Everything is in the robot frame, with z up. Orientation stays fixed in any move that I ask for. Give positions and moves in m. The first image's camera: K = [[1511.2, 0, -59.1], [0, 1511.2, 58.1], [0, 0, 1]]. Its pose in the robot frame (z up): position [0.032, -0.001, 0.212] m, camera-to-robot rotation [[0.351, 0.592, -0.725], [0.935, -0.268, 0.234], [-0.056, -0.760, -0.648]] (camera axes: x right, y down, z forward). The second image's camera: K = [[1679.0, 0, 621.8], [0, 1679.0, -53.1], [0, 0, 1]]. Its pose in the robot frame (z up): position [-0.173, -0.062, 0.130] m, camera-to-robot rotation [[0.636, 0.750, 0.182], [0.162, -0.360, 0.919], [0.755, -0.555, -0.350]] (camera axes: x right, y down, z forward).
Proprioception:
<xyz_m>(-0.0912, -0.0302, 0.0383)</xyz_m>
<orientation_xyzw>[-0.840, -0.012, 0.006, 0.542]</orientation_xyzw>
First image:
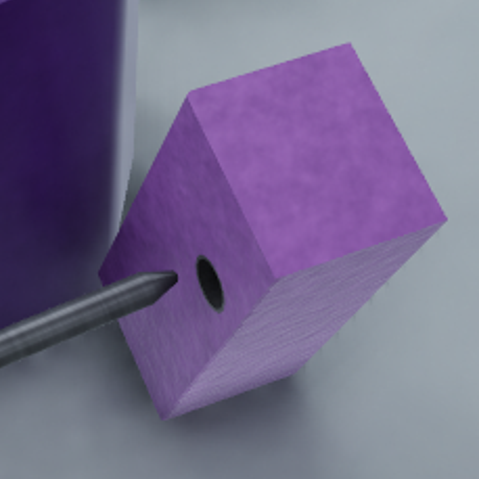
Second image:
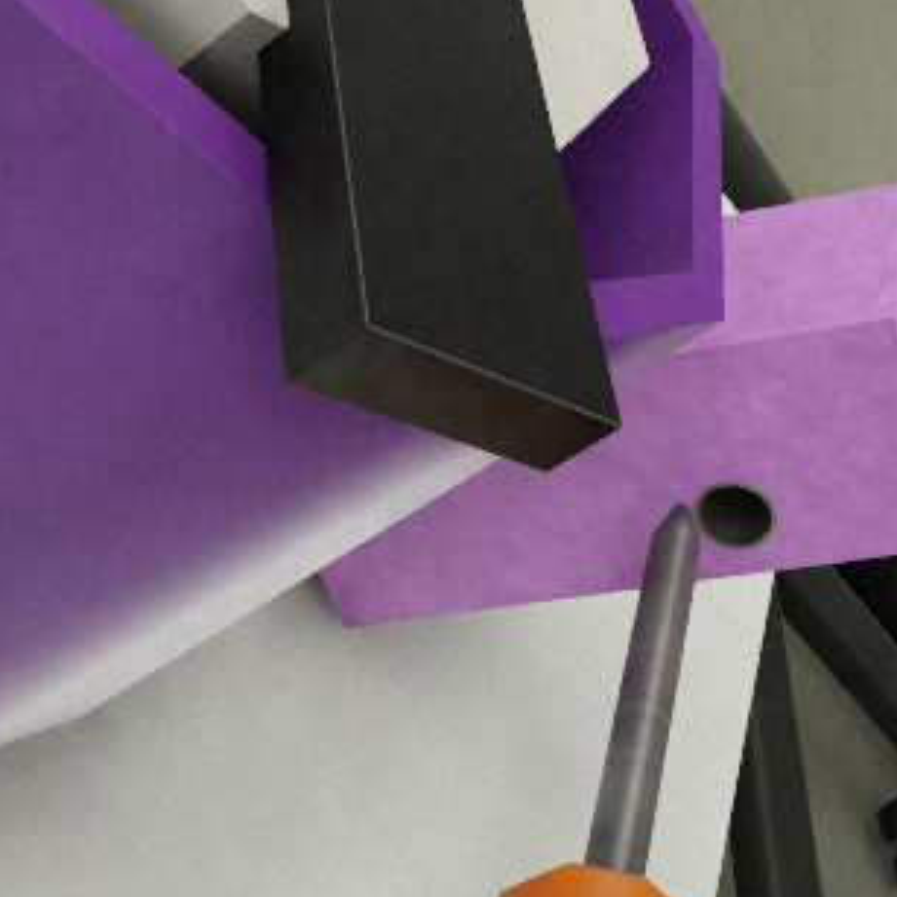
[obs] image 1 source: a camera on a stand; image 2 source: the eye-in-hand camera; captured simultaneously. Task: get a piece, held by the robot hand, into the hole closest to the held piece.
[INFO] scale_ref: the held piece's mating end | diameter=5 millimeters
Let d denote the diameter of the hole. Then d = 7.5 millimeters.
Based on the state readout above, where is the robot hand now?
(-0.0912, -0.0302, 0.0383)
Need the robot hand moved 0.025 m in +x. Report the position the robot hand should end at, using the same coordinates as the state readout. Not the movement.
(-0.0662, -0.0302, 0.0383)
